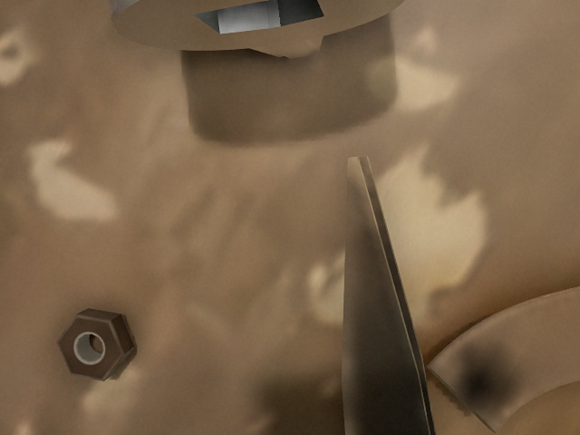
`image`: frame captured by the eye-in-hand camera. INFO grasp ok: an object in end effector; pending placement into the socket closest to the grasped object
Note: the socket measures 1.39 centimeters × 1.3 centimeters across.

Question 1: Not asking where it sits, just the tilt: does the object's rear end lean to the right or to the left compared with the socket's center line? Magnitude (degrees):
0 deg
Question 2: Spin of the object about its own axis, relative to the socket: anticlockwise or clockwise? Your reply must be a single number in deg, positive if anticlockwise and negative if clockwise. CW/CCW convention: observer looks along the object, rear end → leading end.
7
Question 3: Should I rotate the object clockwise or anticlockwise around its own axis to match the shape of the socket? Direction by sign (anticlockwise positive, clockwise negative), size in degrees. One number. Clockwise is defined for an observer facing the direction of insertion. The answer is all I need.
-7
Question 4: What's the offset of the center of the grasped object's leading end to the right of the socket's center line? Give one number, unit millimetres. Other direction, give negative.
9.3
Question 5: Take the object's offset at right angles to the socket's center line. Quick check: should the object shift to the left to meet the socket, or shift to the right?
It should shift to the left.
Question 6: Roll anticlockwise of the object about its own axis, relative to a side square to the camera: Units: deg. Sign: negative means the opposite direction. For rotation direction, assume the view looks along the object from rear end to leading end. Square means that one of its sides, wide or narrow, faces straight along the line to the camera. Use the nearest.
10
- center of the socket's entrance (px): [263, 16]
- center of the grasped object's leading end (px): [358, 155]
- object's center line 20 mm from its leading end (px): [377, 314]
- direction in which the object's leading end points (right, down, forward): [-0.13, -0.99, -0.09]
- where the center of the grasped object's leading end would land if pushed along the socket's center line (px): [339, 5]
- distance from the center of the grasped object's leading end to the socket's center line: 9.3 mm
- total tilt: 1 deg
